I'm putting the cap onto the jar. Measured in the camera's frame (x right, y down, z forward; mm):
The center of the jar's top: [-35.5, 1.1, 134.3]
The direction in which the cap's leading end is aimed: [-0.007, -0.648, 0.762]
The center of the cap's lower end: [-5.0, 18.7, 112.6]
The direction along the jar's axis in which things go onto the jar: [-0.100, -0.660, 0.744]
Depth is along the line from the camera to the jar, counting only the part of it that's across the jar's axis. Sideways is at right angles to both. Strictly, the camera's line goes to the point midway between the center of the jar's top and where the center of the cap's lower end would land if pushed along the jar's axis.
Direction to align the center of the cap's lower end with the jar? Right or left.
Left
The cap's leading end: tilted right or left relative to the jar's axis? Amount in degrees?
5° right
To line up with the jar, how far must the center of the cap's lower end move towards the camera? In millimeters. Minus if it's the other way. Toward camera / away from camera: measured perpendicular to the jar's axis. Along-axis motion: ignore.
-4.8
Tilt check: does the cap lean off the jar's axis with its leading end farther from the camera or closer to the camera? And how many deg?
1° farther
